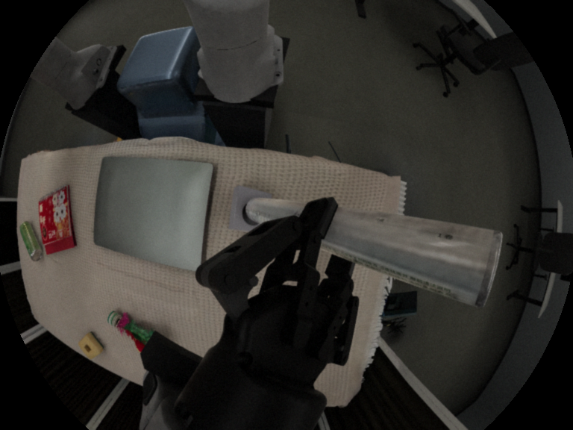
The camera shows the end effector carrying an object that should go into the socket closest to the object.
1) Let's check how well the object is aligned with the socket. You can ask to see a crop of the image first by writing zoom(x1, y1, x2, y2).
zoom(210, 160, 310, 260)
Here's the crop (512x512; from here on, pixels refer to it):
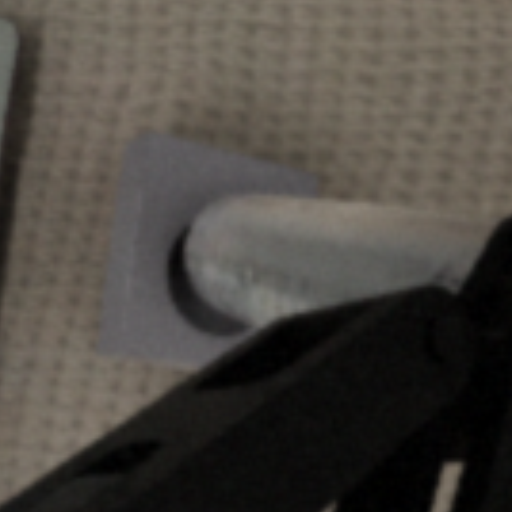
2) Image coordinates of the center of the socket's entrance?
(222,276)
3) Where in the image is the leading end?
(239,253)
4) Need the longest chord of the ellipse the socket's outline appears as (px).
121 px
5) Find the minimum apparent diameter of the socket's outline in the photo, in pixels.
107 px
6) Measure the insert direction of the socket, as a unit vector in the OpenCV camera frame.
[-0.58, 0.11, 0.81]
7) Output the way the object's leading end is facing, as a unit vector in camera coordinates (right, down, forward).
[-0.49, -0.12, 0.87]
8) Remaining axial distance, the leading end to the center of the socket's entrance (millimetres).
Hard to tell from this far: roughly 1 to 35 mm. A closer look would help.
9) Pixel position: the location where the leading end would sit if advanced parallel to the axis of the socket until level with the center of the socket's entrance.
(227,256)
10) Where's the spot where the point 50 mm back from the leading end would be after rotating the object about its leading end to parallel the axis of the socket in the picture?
(323,228)
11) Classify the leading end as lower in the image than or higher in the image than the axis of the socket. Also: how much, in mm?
Higher, 5 mm
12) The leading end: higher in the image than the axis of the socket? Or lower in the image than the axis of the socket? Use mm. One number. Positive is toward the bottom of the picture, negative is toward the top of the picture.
-5
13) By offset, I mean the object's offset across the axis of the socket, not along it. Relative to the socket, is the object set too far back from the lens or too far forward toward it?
Too far back from the lens, 4 mm.
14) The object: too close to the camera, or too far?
Too far
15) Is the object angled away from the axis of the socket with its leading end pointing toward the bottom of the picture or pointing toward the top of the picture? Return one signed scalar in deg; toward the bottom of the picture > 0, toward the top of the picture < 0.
-11
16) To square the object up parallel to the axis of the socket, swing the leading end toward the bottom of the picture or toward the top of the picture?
Down
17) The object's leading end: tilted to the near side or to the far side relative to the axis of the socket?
Far side
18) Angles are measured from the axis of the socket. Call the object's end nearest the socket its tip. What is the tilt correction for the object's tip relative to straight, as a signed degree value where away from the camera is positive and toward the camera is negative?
-10°
